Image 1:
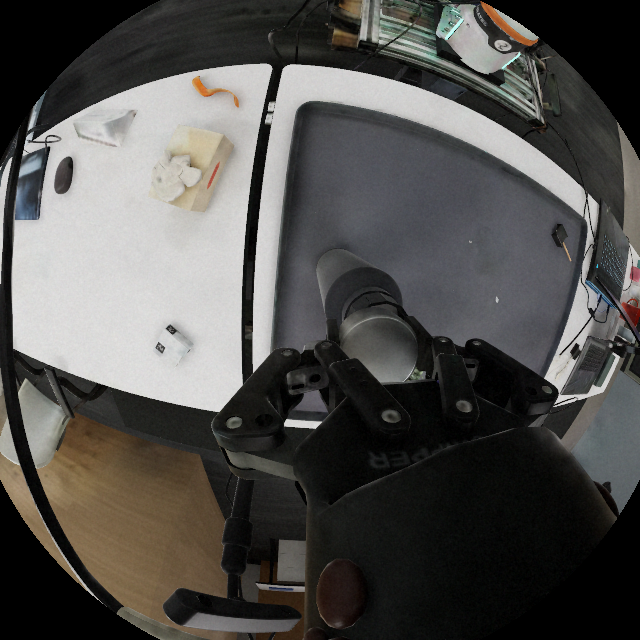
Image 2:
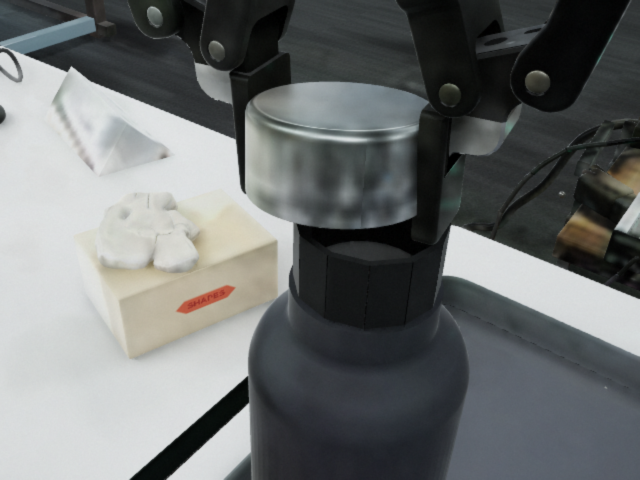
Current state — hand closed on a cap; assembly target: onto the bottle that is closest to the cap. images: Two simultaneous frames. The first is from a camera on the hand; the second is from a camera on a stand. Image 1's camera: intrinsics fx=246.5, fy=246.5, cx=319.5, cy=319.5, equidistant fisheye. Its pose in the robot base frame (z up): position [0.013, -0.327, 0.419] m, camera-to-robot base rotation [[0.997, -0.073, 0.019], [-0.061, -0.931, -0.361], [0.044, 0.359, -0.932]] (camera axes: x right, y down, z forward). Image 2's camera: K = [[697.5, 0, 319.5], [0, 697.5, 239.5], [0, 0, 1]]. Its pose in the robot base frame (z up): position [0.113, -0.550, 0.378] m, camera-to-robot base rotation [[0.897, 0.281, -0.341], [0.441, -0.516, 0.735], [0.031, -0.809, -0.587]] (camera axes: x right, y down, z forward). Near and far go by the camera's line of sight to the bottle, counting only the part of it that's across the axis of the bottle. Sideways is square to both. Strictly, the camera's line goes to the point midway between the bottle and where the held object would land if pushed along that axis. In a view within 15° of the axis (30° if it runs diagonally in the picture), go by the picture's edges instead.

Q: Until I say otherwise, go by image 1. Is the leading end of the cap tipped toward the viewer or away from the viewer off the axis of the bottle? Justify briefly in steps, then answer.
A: Leading end at (372, 344)
20 mm back along its center line: (378, 355)
If it were straight, that would be at (380, 359)
The difference has a component of 4.6 px toward the viewer
At about 1.41 px/mm, that's 4.6 / 1.41 = 3.3 mm
Its rear end leans asin(3.3 / 20) = 9° that way, so its leading end points away from the viewer
Answer: away
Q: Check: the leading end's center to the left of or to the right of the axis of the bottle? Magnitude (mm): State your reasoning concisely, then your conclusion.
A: Leading end at (372, 344), bottle at (381, 331)
Gap along the axis ≈ 8.8 mm
Pushed straight on, it lands at (369, 338)
Its miss has a component of 14.6 px to the left
Scale that way ≈ 1.45 px/mm
Offset = 14.6 / 1.45 = 10.1 mm
Answer: left, 10.1 mm
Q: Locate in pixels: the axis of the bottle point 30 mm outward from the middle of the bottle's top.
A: (395, 352)
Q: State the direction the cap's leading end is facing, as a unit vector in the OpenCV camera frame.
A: [0.03, -0.22, 0.97]
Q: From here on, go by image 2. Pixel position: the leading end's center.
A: (337, 190)
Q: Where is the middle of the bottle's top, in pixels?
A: (372, 217)
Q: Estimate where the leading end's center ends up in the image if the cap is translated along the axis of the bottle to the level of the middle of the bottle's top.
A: (336, 216)
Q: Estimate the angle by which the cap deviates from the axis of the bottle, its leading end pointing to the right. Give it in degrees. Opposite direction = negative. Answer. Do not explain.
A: 0
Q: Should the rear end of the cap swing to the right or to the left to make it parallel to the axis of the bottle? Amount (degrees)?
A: 0°
